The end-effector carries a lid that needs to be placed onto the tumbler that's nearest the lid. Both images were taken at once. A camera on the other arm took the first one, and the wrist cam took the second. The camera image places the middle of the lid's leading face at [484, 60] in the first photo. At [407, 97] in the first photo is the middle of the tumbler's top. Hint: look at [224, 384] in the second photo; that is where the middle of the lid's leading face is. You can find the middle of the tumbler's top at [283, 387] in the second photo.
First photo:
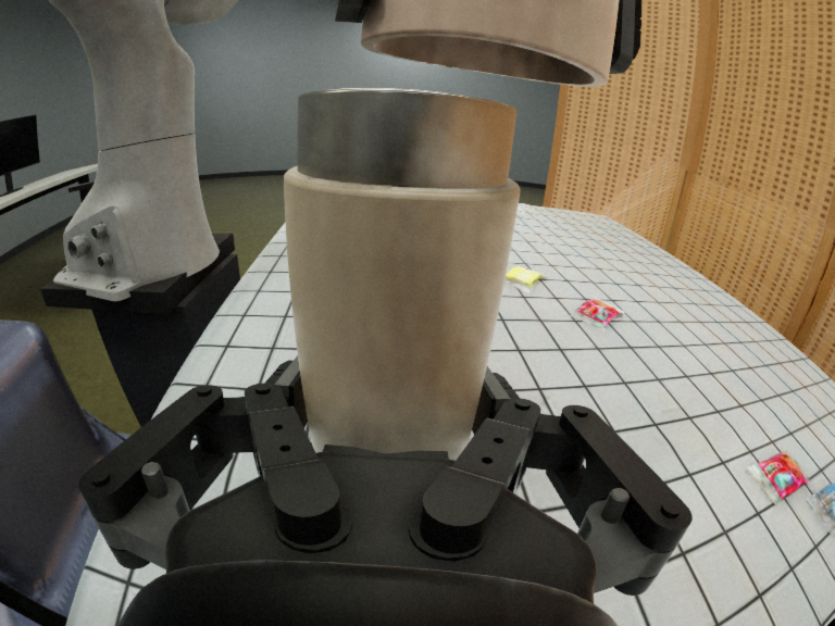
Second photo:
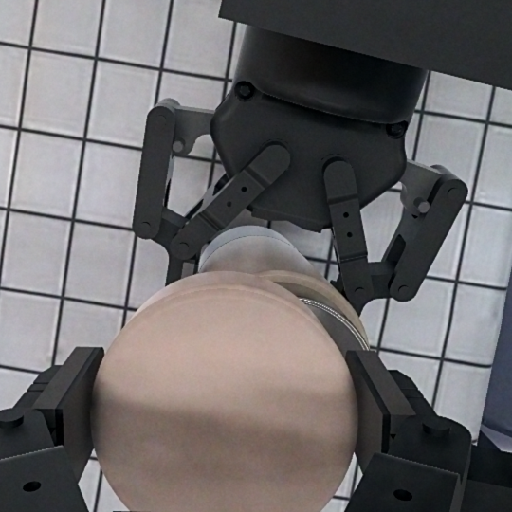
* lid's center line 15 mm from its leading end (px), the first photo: [491, 9]
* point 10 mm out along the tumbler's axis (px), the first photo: [410, 61]
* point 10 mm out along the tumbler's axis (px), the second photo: [287, 401]
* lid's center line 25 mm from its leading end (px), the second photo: [223, 420]
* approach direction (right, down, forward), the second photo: [0.01, -0.07, 1.00]
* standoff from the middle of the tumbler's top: 12.3 mm
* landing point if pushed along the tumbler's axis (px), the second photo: [223, 369]
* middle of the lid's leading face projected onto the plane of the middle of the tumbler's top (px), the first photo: [480, 104]
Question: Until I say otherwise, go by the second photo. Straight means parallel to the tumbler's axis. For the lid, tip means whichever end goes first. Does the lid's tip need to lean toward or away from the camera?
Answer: It needs to lean toward the camera.
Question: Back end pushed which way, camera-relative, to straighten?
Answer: Away from the camera.
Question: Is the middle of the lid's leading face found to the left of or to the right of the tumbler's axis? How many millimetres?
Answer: left, 16.7 mm
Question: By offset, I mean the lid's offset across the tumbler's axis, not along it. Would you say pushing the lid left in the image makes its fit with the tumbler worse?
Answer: Yes
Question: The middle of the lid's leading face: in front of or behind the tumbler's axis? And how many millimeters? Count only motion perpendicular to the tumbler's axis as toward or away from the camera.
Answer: in front, 8.8 mm
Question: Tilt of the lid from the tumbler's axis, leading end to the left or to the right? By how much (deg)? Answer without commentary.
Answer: right, 1 degree
